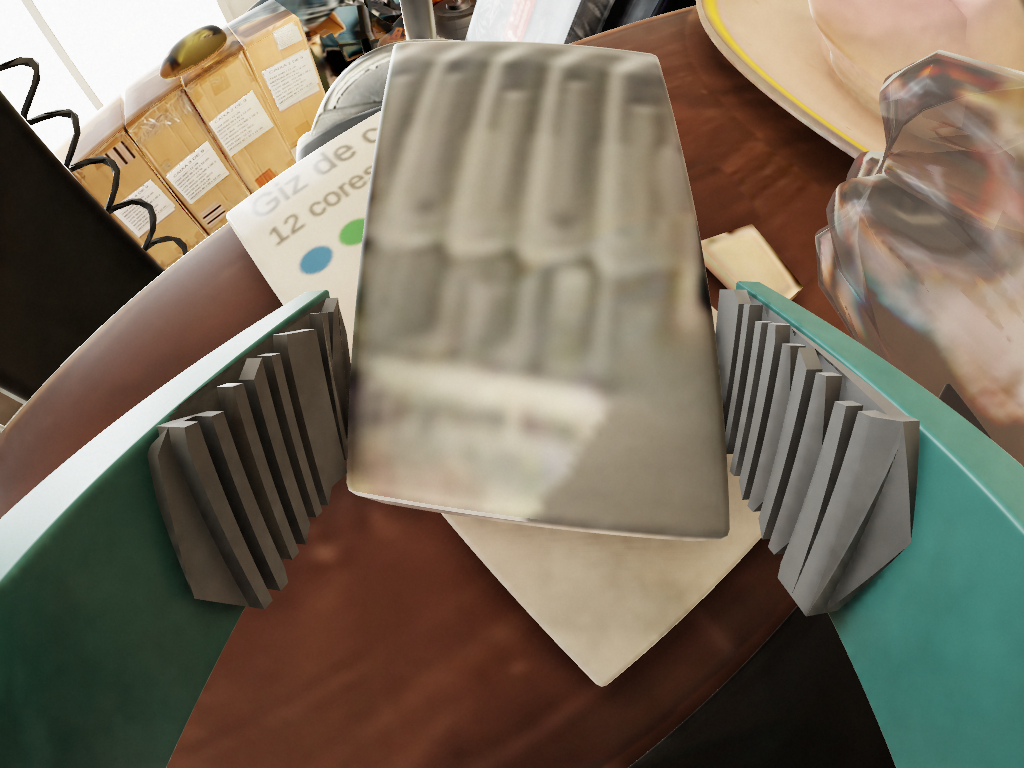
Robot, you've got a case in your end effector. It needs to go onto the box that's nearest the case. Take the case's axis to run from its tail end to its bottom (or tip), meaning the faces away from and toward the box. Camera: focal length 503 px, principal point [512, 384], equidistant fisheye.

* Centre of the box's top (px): [478, 292]
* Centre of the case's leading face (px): [533, 273]
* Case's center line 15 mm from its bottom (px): [531, 236]
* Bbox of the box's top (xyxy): [222, 86, 846, 705]
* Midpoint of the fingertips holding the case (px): [533, 357]
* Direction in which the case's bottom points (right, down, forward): [0.07, 0.20, 0.98]
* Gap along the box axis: 23.5 mm
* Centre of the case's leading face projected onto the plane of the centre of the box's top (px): [536, 331]
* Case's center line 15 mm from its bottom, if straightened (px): [531, 222]

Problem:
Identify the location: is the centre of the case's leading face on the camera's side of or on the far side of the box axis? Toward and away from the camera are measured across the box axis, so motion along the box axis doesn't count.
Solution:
Camera's side

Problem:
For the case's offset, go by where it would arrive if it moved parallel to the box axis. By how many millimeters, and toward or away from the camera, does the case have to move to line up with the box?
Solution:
13.1 mm away from the camera.

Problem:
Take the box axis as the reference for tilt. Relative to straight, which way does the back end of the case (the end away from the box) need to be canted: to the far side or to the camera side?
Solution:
Far side

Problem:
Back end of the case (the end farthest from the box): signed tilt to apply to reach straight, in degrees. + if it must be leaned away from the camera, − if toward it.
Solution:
11°

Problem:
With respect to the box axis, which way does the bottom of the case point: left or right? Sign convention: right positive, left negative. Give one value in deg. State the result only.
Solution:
2

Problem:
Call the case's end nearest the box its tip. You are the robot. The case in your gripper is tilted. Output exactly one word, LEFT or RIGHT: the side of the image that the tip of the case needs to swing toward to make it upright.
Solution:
LEFT
